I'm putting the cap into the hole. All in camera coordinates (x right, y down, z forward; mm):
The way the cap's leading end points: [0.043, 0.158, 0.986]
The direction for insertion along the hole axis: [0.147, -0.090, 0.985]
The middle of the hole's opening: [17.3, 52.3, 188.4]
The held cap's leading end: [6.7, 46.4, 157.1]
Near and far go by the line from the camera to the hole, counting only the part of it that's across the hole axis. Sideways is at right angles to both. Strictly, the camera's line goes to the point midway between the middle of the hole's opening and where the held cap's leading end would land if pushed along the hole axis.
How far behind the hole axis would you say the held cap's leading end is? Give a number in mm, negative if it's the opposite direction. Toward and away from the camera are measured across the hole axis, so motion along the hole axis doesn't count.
-7.4

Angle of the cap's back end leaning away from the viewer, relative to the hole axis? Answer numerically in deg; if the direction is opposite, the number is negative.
-15

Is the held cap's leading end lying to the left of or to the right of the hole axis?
left

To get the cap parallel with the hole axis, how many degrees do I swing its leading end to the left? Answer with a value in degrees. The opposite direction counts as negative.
-3
